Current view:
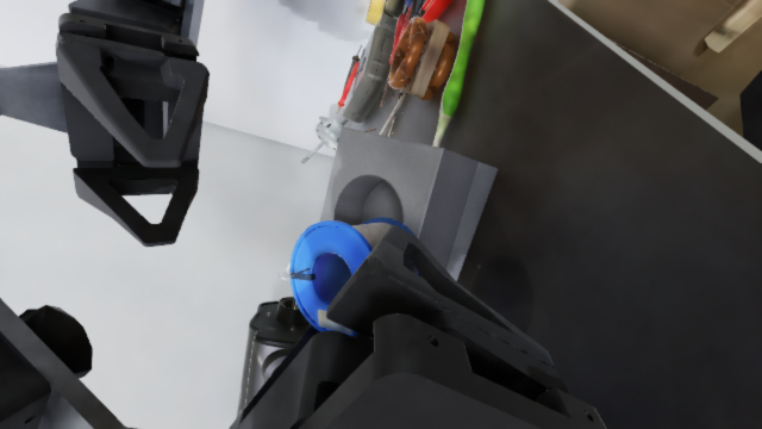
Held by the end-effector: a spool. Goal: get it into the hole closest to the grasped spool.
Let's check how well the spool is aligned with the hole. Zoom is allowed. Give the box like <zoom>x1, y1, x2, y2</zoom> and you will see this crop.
<zoom>230, 90, 560, 420</zoom>
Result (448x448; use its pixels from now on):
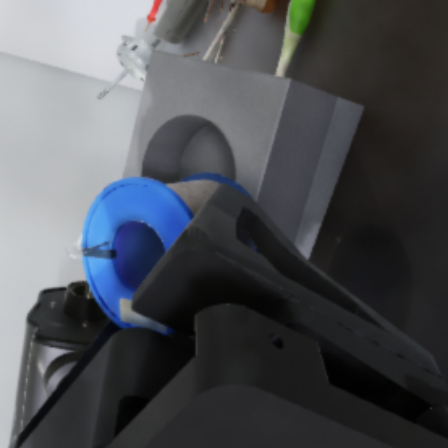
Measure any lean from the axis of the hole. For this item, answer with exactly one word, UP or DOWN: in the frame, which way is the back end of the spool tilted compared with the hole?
DOWN
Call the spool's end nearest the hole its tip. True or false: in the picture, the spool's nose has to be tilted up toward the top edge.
False
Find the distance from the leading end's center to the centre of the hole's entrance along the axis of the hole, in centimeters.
0.29 cm
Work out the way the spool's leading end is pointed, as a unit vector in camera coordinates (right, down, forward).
[0.55, -0.05, 0.83]
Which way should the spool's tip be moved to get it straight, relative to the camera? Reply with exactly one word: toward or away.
toward
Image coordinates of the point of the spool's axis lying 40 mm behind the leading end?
[139, 256]
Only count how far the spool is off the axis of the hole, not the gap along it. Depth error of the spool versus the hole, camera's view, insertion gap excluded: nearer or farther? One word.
nearer
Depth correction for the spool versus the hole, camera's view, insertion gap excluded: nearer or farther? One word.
farther
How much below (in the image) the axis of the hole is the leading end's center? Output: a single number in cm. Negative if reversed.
+2.35
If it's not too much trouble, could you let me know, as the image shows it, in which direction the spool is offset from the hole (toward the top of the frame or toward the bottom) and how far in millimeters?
Toward the bottom of the frame, 23.5 mm
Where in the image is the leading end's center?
[210, 234]
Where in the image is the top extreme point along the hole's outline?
[181, 115]
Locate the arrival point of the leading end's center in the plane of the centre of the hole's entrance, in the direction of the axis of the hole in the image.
[214, 234]
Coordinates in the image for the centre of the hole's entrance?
[184, 175]
